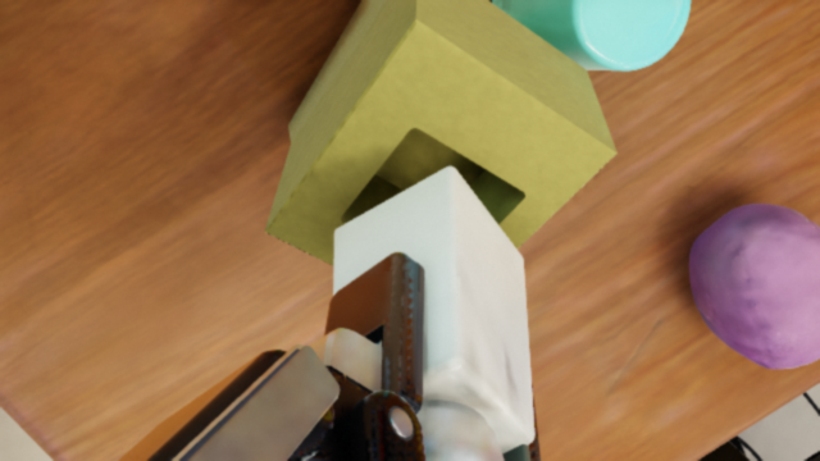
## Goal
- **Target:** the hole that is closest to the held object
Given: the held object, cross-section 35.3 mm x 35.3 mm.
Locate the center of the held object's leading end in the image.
(430, 243)

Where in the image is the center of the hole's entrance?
(431, 207)

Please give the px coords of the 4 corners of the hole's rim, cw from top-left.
(413, 125), (528, 194), (446, 277), (338, 220)

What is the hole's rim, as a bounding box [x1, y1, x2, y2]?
[338, 125, 528, 277]

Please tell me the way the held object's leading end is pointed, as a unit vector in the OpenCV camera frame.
[0.01, -0.61, 0.79]

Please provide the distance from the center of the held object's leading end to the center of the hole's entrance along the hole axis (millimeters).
13

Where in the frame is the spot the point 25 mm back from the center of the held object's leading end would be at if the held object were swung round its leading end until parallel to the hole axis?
(429, 315)

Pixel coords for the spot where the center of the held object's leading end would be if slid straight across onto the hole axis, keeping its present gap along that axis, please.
(431, 239)

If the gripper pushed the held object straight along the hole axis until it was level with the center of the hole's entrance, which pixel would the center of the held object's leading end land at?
(430, 212)

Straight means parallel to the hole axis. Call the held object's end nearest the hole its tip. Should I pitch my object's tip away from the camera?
No.

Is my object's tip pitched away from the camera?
Yes.

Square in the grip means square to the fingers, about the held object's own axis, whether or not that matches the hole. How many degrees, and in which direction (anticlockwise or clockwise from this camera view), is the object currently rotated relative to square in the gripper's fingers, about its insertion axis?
9°, clockwise

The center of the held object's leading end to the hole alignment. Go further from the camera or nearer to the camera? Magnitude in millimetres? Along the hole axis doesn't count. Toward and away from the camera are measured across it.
2 mm nearer

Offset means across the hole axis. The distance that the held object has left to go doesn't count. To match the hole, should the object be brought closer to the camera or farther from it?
Closer

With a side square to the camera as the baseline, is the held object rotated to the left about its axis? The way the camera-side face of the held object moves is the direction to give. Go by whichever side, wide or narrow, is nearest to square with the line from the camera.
Yes

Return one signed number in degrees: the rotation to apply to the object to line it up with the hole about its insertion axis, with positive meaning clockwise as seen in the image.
-22

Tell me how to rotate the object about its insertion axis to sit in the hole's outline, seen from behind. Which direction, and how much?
Counterclockwise, 22 degrees
